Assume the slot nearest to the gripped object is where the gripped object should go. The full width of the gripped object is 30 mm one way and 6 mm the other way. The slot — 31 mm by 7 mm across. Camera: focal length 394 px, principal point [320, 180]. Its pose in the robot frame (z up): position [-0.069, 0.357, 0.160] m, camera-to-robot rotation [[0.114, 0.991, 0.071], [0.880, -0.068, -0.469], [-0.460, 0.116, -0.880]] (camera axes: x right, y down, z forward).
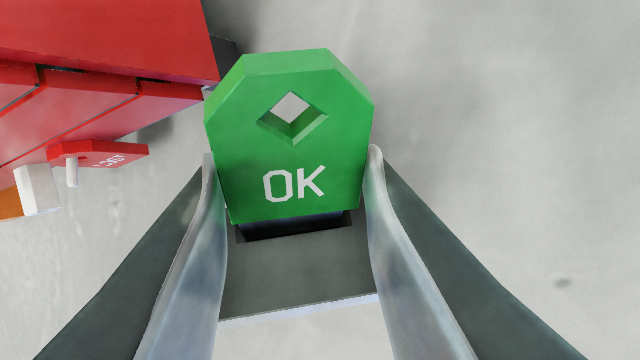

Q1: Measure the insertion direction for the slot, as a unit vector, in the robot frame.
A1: [0.44, -0.51, -0.74]
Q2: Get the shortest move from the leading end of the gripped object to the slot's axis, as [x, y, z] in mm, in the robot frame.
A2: [0.1, -0.3, 0.2]
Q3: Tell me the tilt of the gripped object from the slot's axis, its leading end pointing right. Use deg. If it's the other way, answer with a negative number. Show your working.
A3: Leading end at [294, 206]
30 mm back along its center line: [289, 108]
If it were straight, that would be at [294, 149]
The difference has a component of 3.6 px left
At about 5.75 px/mm, that's 3.6 / 5.75 = 0.6 mm
Its back end leans asin(0.6 / 30) = 1° that way, so its leading end points right
Answer: 1
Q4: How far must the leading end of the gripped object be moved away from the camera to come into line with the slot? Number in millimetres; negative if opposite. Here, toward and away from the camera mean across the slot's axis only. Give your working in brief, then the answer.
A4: Leading end at [294, 206], slot at [293, 222]
Gap along the axis ≈ 12.2 mm
Pushed straight in, it lands at [294, 221]
Its miss has a component of 0.4 px away from the camera
Scale that way ≈ 3.61 px/mm
Offset = 0.4 / 3.61 = 0.1 mm
Answer: -0.1
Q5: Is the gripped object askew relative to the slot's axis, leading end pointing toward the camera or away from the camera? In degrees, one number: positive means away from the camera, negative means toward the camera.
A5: -17
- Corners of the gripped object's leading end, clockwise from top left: [230, 204], [353, 189], [358, 209], [231, 225]
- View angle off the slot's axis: 16 degrees
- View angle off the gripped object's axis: 36 degrees
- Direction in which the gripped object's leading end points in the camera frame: [-0.02, 0.64, 0.77]
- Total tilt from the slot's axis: 18 degrees
